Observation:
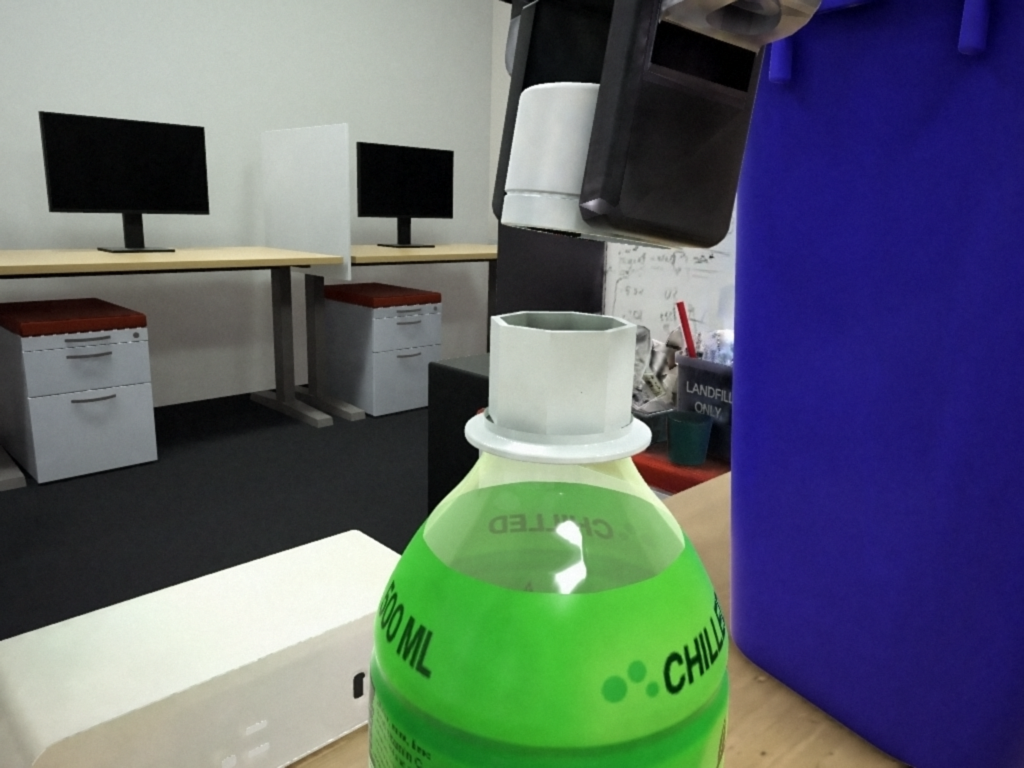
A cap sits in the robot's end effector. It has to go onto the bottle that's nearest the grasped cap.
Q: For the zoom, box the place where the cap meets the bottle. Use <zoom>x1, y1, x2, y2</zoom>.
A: <zoom>440, 100, 840, 500</zoom>
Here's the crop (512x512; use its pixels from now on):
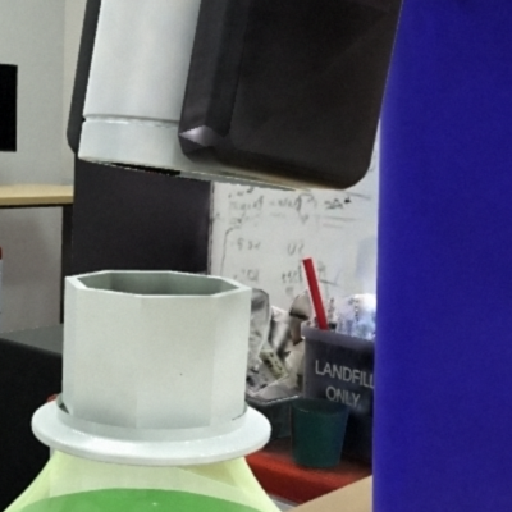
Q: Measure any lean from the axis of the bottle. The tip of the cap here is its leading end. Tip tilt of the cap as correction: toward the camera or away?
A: As correction, the tip should be tilted 4° away from the camera.
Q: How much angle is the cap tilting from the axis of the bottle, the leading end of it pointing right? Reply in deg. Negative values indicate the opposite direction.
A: -7
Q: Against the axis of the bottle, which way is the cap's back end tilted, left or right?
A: Right
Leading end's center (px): [193, 176]
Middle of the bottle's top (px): [157, 283]
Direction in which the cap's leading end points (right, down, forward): [-0.15, 0.97, 0.17]
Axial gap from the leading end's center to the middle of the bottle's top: 13.9 mm
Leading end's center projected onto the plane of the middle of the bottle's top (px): [187, 285]
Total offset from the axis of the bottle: 4.1 mm
